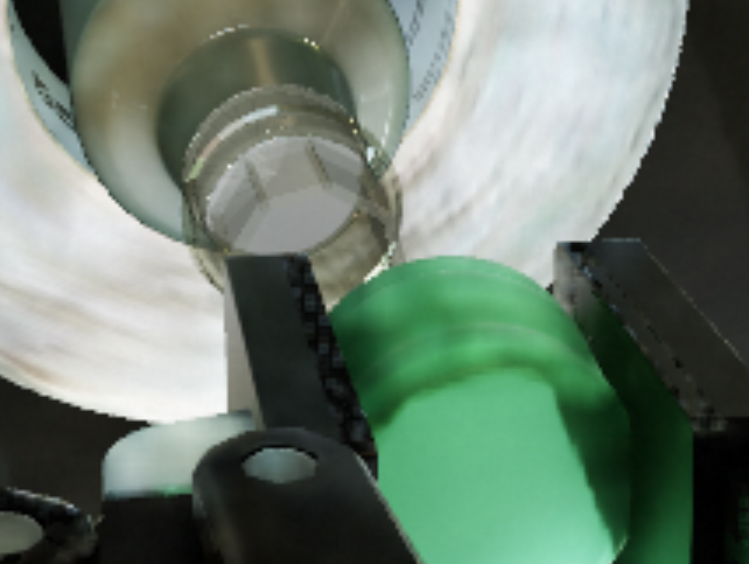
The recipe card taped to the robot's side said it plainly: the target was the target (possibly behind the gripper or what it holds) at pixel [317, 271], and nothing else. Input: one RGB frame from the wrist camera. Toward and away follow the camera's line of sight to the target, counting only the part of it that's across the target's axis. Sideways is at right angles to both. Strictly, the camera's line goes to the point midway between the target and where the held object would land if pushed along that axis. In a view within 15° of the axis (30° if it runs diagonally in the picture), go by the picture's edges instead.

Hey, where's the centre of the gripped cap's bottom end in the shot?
(440, 384)
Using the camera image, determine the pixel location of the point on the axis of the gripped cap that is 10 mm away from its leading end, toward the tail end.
(465, 444)
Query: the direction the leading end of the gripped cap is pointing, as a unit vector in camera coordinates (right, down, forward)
[-0.05, -0.33, 0.94]
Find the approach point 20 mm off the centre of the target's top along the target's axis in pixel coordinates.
(349, 349)
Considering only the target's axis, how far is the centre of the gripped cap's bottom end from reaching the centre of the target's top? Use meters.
0.039 m
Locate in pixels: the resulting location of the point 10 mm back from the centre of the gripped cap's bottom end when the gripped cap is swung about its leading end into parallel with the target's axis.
(467, 438)
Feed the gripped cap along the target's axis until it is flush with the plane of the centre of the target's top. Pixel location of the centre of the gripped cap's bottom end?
(360, 225)
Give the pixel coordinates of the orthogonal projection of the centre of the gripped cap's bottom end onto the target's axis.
(387, 438)
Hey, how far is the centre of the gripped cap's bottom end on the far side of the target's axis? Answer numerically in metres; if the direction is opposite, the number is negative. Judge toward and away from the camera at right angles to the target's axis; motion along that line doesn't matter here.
-0.003
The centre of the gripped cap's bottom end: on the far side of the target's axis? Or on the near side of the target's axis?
near side
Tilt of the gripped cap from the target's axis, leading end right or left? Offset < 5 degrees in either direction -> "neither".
neither
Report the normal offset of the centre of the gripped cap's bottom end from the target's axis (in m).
0.007 m
